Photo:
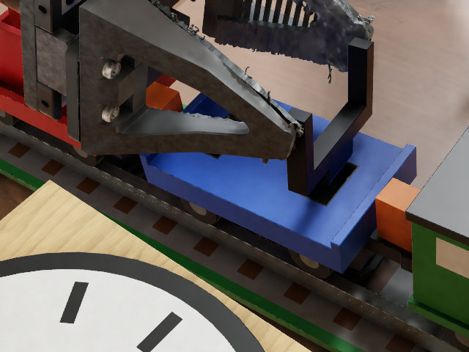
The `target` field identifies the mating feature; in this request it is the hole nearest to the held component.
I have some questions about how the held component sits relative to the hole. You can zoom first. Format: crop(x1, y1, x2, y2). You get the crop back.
crop(240, 40, 440, 240)
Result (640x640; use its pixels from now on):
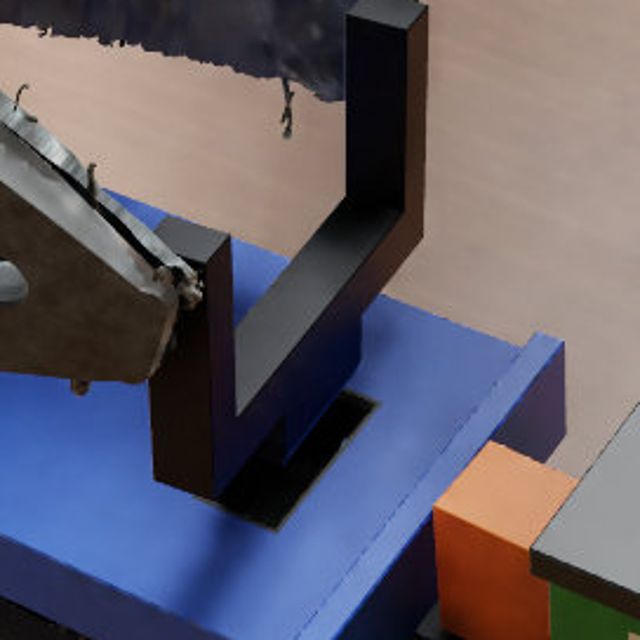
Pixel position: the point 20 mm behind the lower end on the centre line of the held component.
(293, 281)
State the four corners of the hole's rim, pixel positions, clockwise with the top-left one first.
(302, 377), (371, 405), (273, 525), (204, 494)
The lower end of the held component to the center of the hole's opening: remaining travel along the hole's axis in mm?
3.9 mm
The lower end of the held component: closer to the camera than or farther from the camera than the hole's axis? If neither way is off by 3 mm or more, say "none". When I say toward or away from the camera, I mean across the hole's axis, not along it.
none
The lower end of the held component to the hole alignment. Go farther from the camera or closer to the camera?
closer
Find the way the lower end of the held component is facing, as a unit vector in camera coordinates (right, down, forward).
[0.08, 0.75, 0.66]
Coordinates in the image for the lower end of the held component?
(294, 412)
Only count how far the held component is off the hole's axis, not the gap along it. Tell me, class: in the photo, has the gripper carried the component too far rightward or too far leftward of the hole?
It has carried it too far rightward.
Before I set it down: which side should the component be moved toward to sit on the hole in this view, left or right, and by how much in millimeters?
Left, 1.2 millimeters
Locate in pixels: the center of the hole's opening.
(288, 449)
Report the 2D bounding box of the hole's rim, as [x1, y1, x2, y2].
[204, 377, 371, 525]
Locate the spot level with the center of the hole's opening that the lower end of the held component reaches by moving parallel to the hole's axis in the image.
(297, 434)
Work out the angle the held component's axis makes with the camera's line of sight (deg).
49
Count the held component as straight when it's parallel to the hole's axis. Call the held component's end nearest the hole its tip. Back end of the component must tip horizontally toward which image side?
Left
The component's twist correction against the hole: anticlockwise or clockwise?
The twist correction is clockwise.
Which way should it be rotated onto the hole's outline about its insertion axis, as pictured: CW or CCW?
CW
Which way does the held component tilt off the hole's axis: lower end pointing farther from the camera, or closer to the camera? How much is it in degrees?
6 deg closer
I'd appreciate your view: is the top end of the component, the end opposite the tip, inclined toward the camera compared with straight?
No
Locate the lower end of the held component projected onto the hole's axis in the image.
(285, 427)
